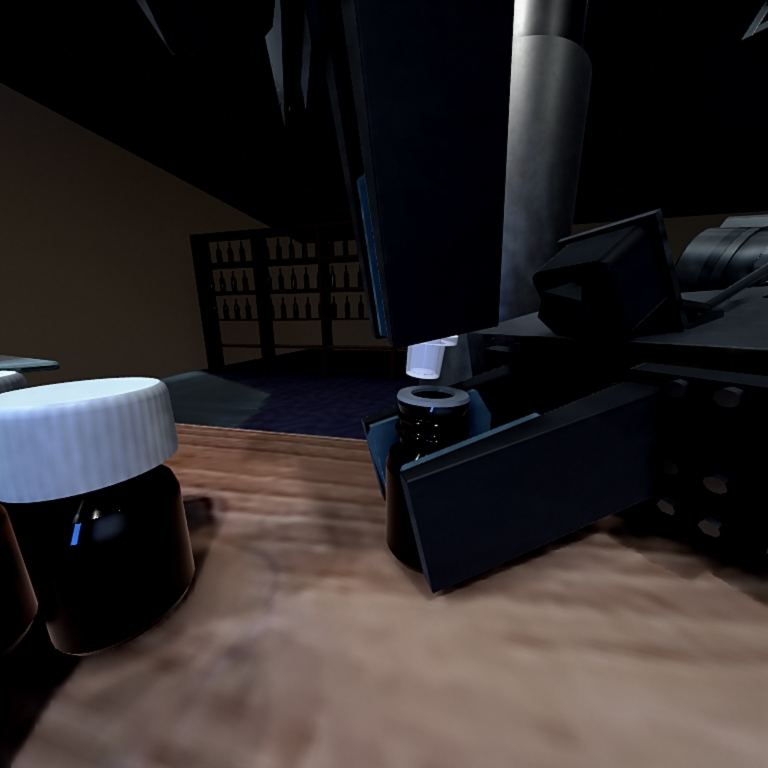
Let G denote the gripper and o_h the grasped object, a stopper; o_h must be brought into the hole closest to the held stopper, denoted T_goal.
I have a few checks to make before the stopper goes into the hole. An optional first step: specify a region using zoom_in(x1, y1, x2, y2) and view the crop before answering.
zoom_in(360, 340, 460, 440)
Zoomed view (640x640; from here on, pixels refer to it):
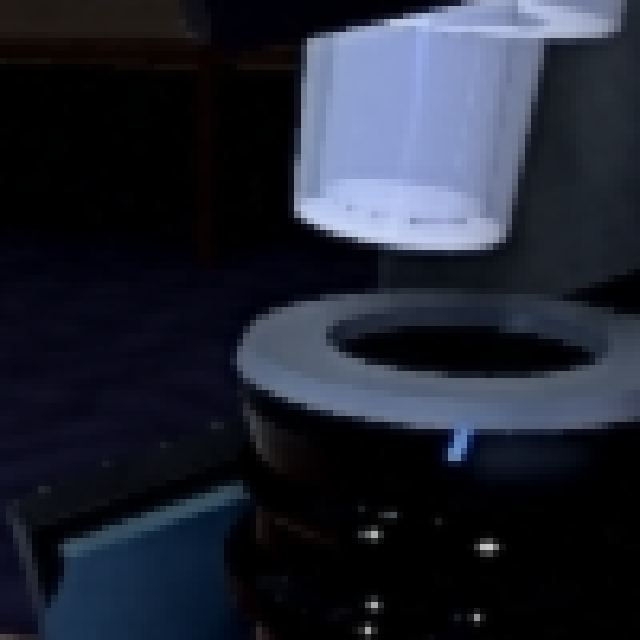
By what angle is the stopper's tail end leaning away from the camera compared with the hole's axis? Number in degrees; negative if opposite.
-3
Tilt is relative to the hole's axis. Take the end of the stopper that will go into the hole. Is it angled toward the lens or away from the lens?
Away from the lens
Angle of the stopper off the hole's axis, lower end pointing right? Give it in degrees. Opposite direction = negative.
-6
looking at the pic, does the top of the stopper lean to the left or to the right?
right
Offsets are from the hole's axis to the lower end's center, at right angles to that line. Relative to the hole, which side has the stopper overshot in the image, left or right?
Left
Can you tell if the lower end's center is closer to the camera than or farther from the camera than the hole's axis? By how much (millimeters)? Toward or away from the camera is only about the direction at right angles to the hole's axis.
Farther, 9.6 mm
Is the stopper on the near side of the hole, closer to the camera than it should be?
No
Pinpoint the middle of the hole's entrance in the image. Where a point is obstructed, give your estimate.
[466, 340]
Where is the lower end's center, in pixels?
[400, 221]
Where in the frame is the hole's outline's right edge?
[602, 344]
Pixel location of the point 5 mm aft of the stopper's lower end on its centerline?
[414, 116]
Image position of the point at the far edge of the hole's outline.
[464, 309]
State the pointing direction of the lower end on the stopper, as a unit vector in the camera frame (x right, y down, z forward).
[-0.09, 0.96, 0.28]
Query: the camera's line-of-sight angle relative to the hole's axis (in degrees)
76°
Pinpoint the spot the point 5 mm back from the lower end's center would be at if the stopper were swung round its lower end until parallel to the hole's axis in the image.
[403, 115]
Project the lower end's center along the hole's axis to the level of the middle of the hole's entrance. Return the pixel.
[398, 287]
